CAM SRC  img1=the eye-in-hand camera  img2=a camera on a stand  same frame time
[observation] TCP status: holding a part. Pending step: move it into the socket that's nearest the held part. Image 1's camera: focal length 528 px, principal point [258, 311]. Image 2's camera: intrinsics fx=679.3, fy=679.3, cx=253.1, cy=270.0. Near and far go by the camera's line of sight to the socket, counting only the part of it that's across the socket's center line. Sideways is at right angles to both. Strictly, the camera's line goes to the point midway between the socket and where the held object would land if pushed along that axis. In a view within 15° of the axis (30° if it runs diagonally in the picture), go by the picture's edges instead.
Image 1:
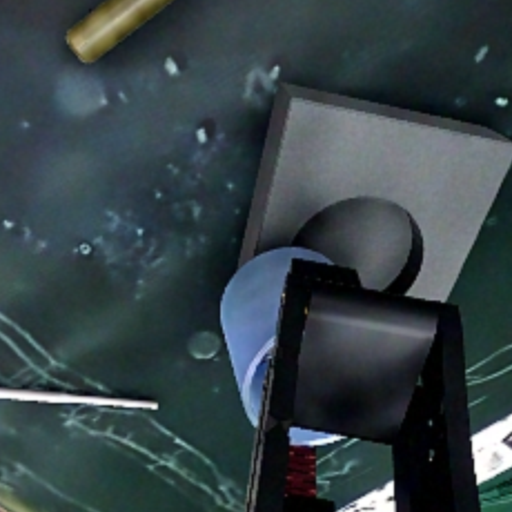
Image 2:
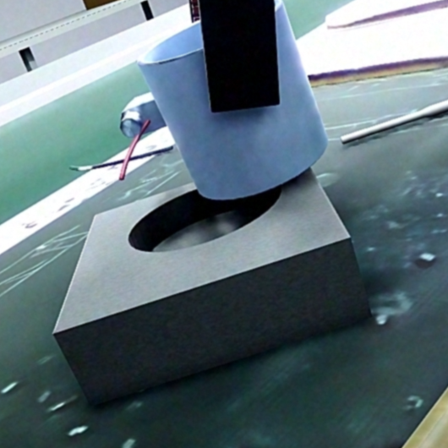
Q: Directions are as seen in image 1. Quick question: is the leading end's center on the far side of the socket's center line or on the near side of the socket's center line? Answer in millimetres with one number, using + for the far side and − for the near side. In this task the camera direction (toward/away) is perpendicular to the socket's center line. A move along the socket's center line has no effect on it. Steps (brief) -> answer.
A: Image 1: leading end at [284, 307], socket at [354, 264]
Image 2: leading end at [261, 163], socket at [204, 211]
Let g be the gap along the axis, d the offset away from image 1's camera, and s the offset to the right in image 1
s ≈ -34.8 mm
In image 1 it looks 0.6 mm out along the axis: 0.55 g + 0.83 d + 0.12 s = 0.6
In image 2 it looks 10.2 mm out along the axis: 0.94 g + 0.28 d - 0.17 s = 10.2
Solving: g = 3.5 mm, d = 3.4 mm
Answer: 3.4
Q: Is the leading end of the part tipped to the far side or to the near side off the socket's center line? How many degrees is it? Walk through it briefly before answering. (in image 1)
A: If it were straight, the part would be seen about 34° from end-on
It's seen about 33° from end-on
Its tail end leans 34 - 33 = 1° to the near side, so its leading end points to the far side
Answer: far side, 1 deg
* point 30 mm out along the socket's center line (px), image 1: [376, 301]
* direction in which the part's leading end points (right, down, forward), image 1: [-0.21, -0.49, 0.85]
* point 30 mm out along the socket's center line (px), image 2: [176, 136]
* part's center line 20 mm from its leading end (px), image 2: [243, 118]
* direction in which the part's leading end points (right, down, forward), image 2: [0.36, 0.80, 0.49]
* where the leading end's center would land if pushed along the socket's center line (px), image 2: [264, 171]
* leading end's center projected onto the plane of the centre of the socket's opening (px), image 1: [282, 302]
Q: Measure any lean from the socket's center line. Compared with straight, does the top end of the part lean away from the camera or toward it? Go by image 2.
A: toward
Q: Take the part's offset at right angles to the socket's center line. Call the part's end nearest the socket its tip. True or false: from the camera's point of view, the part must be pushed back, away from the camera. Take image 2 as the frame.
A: False
